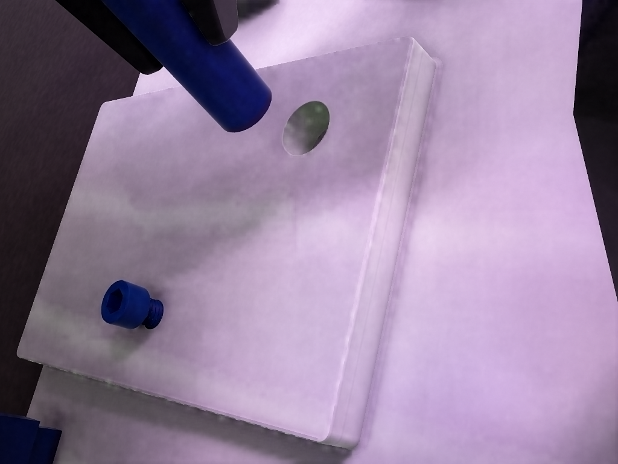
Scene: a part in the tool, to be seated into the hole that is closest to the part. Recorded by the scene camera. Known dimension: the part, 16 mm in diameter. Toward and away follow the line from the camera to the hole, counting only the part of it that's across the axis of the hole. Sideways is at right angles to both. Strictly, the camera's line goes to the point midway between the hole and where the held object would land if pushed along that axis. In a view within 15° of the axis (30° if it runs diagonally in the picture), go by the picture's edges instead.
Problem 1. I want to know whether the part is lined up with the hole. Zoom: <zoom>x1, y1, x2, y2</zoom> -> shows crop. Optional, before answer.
<zoom>60, 0, 390, 330</zoom>
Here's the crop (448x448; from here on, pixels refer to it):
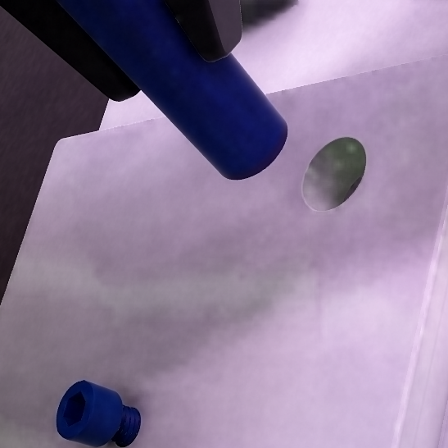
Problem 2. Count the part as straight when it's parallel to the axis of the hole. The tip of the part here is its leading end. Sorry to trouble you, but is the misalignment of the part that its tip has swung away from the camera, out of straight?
Yes
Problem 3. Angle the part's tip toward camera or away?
toward
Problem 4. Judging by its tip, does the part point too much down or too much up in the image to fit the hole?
down
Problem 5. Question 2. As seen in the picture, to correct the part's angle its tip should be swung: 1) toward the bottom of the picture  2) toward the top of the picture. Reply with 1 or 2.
2
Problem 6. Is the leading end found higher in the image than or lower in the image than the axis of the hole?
Lower
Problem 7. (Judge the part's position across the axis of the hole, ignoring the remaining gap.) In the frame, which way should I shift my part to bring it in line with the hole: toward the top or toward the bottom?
top
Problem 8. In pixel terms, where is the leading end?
(253, 147)
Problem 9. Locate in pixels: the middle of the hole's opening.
(333, 173)
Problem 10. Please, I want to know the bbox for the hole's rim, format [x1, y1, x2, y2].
[302, 137, 365, 210]
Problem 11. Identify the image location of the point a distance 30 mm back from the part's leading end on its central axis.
(155, 35)
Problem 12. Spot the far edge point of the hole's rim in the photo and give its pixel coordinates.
(312, 159)
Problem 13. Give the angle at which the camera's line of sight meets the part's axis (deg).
54 degrees
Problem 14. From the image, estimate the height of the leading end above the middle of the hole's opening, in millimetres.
21.4 mm
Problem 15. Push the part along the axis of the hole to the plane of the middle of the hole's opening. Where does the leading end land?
(322, 195)
